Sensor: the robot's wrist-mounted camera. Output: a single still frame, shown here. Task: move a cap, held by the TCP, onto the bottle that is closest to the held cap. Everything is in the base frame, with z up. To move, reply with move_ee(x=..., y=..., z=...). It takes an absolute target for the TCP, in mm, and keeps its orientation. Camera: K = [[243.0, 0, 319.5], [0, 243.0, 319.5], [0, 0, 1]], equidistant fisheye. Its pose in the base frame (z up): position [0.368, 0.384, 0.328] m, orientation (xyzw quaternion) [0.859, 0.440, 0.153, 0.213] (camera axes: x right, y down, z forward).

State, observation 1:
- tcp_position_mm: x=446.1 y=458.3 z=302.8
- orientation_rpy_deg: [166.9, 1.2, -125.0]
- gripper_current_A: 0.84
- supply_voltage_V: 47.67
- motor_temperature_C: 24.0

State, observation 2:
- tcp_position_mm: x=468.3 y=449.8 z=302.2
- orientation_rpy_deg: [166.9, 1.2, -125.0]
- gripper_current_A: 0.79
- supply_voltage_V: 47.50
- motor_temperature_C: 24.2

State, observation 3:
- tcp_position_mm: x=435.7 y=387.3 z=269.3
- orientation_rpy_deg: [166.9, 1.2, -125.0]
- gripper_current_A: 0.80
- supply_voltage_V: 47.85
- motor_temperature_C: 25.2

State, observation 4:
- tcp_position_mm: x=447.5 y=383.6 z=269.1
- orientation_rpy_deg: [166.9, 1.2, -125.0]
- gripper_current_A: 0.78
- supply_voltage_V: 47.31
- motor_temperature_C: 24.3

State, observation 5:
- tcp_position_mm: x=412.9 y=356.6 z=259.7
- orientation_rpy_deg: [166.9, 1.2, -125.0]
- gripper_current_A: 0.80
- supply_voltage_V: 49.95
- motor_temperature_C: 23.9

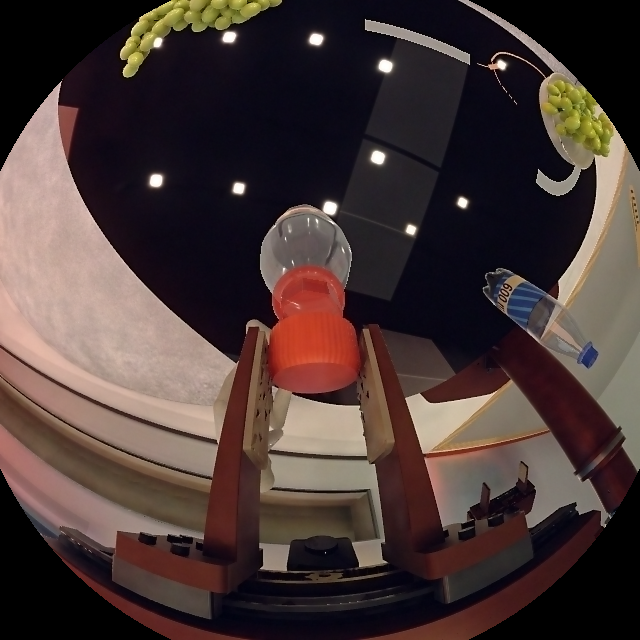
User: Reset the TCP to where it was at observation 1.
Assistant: move_ee(x=446.1, y=458.3, z=302.8)
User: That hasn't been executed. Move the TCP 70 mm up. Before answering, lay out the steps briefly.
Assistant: Now at x=412.9 y=356.6 z=259.7
Move by x=0.0 y=0.0 z=70.0
x: 412.9 + 0.0 = 412.9
y: 356.6 + 0.0 = 356.6
z: 259.7 + 70.0 = 329.7
Answer: move_ee(x=412.9, y=356.6, z=329.7)
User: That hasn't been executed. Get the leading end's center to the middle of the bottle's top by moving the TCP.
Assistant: move_ee(x=410.3, y=357.7, z=252.0)
